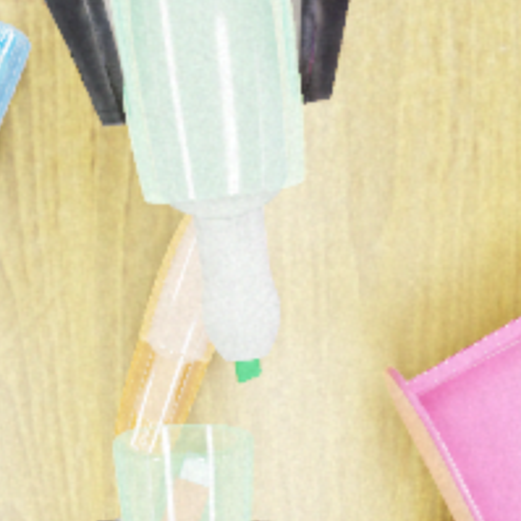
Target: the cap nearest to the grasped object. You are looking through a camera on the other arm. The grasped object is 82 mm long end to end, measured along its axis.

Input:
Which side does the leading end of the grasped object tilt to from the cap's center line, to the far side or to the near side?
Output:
far side
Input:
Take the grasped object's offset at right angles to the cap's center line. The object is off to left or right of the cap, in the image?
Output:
Right
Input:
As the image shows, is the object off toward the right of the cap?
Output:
Yes
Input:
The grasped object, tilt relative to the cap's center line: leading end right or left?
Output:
right
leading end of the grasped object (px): [249, 382]
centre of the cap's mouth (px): [183, 440]
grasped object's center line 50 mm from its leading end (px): [211, 84]
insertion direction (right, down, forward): [0.01, 0.91, 0.42]
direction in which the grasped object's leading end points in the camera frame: [0.11, 0.87, 0.47]
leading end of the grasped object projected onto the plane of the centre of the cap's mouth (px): [250, 439]
